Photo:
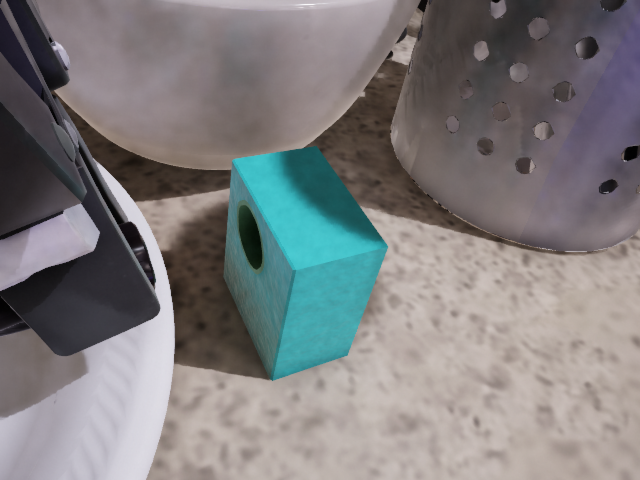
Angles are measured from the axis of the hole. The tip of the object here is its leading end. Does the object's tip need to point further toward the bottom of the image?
Yes
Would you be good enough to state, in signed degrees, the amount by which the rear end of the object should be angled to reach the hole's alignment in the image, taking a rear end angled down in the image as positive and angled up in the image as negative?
-3°
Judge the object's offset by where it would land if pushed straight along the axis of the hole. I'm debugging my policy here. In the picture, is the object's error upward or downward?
Upward
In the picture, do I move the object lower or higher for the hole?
Move it lower in the picture.
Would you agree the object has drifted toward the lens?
Yes
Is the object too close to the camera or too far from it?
Too close
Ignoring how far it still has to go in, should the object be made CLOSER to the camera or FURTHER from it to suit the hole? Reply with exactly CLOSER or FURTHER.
FURTHER
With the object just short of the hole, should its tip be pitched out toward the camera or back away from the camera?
Back away from the camera
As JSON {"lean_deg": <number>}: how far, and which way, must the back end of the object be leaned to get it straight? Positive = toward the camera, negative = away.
{"lean_deg": 4}
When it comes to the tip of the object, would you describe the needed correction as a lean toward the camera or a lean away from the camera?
Away
